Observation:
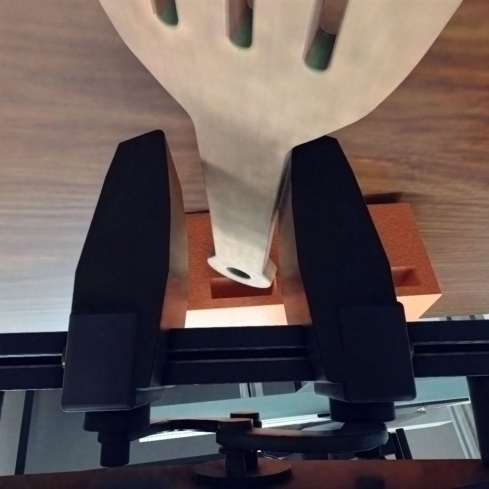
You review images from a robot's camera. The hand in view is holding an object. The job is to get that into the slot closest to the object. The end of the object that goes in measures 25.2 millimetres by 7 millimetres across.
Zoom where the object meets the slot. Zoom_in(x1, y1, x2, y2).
zoom_in(70, 50, 360, 340)
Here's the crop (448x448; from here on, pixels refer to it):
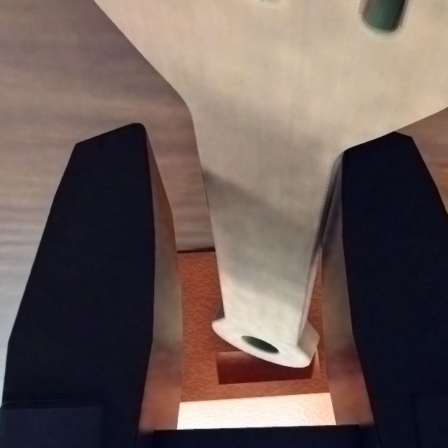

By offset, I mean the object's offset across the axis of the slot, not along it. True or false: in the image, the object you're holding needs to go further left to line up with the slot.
False

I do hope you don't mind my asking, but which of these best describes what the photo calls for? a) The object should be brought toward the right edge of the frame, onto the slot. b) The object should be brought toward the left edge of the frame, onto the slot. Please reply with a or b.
a

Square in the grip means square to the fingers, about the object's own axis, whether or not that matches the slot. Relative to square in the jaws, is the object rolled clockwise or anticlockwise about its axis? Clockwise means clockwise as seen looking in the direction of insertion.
clockwise

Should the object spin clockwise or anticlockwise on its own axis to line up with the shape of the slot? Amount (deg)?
anticlockwise, 26 deg

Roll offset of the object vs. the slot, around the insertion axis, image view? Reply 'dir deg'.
cw 26

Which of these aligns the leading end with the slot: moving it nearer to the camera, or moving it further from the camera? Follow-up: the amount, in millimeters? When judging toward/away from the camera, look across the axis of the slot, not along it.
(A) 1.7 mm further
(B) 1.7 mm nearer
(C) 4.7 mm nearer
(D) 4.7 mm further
B

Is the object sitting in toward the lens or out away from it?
out

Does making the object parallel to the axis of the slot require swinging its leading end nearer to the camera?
yes

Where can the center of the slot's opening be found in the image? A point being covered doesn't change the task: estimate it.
(267, 365)

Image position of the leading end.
(264, 346)

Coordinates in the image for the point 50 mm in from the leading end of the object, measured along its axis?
(267, 273)

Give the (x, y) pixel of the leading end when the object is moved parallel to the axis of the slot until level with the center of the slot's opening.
(264, 359)
